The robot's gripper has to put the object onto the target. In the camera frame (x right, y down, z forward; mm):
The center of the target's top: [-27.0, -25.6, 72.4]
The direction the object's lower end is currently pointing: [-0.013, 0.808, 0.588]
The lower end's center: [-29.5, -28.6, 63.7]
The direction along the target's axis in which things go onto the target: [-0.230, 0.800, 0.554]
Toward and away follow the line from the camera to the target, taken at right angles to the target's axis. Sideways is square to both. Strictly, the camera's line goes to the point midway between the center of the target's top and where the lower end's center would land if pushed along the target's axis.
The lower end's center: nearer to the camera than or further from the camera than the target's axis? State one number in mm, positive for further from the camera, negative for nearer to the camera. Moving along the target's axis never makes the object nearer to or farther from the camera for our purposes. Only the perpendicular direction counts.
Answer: -4
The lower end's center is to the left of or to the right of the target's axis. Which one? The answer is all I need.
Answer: Left
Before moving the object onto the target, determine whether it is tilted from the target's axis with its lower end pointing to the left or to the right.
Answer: Right
